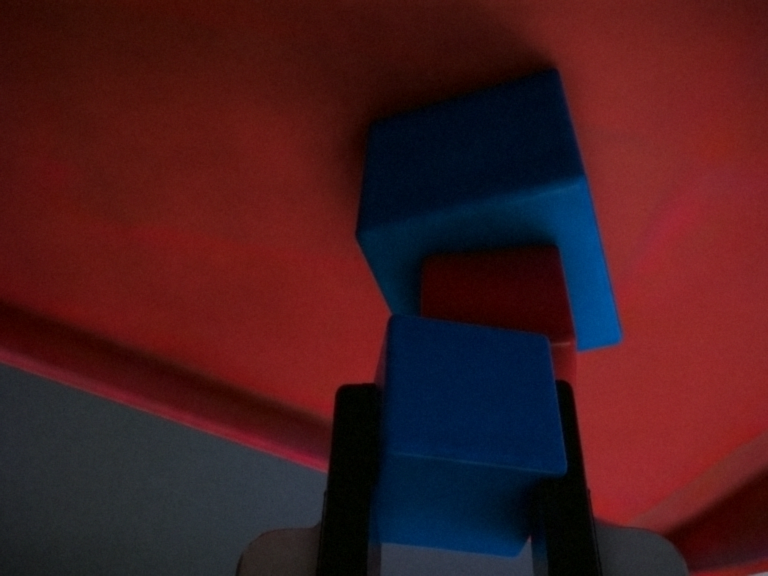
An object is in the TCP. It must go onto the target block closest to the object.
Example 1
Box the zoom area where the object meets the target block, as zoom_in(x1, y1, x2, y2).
zoom_in(250, 146, 680, 576)
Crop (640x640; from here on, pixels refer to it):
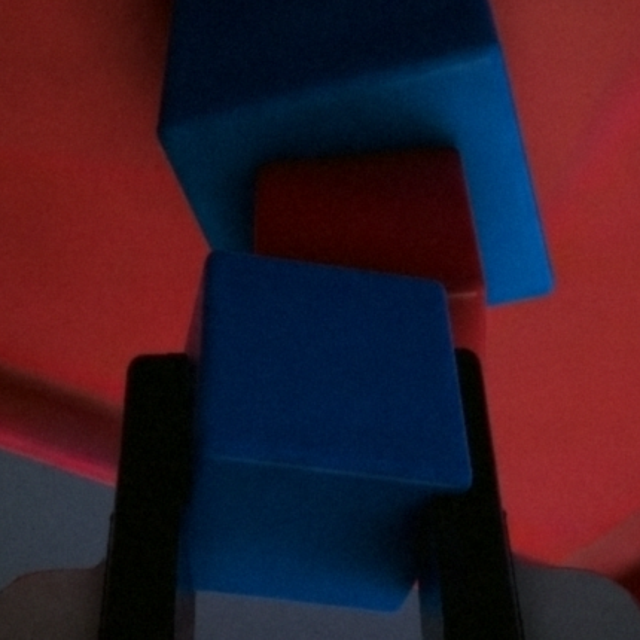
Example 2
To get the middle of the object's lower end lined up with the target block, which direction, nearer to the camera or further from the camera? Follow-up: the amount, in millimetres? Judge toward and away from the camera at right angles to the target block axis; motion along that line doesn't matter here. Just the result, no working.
9 mm further
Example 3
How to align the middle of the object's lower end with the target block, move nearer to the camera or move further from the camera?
Further
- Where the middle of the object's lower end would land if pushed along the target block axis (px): (301, 328)
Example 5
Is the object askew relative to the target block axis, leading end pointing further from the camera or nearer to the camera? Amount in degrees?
3° nearer
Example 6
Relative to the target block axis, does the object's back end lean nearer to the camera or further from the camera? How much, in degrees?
3° further
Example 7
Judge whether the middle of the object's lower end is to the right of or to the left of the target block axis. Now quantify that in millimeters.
9 mm left
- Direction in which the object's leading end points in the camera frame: [0.04, -0.69, 0.72]
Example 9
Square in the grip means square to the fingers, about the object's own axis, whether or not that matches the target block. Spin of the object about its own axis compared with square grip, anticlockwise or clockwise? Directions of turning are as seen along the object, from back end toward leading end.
Clockwise
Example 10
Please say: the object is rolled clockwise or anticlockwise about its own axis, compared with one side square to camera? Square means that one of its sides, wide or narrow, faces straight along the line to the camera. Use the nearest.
Clockwise
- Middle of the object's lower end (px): (301, 337)
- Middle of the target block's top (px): (374, 372)
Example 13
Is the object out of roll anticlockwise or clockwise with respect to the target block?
Clockwise
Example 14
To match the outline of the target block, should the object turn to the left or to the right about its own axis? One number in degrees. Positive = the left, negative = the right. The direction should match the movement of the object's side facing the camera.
+18
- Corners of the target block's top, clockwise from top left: (252, 303), (488, 286), (485, 434), (276, 445)
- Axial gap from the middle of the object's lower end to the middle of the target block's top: 2 mm
